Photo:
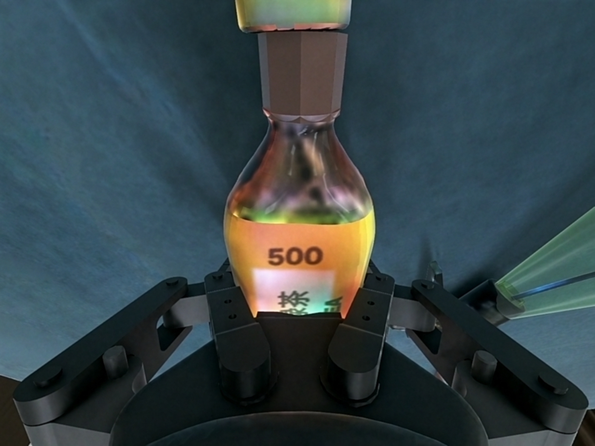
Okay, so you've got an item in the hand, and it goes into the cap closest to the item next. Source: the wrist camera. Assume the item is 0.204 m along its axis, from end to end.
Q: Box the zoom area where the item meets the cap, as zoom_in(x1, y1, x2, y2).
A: zoom_in(170, 0, 460, 290)
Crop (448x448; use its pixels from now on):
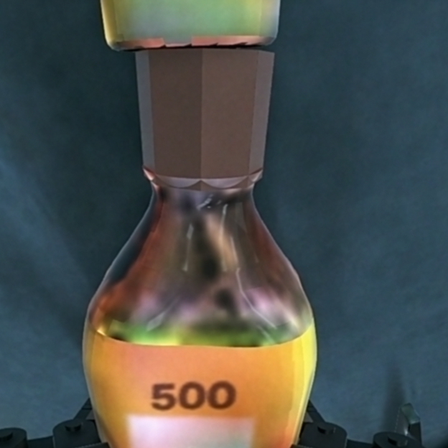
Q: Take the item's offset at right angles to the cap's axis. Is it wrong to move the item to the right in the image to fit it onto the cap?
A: Yes
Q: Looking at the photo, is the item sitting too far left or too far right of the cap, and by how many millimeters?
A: Too far right, 2.5 mm
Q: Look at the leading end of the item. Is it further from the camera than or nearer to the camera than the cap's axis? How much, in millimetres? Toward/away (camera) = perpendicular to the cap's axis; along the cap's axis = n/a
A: Unclear from this view: somewhere between 12.0 mm nearer and 10.0 mm further. A closer look or another angle would help.
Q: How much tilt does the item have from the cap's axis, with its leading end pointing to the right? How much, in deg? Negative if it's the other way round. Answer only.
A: +2
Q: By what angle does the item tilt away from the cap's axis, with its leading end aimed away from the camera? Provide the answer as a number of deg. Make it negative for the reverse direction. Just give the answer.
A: +1
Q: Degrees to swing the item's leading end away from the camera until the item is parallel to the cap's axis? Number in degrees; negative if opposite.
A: -1
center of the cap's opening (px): (191, 48)
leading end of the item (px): (204, 52)
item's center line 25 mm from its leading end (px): (202, 185)
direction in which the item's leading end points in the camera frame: [0.01, -0.81, -0.59]
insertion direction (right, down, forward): [-0.03, -0.80, -0.60]
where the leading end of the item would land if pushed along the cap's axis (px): (204, 47)
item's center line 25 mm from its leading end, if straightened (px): (206, 184)
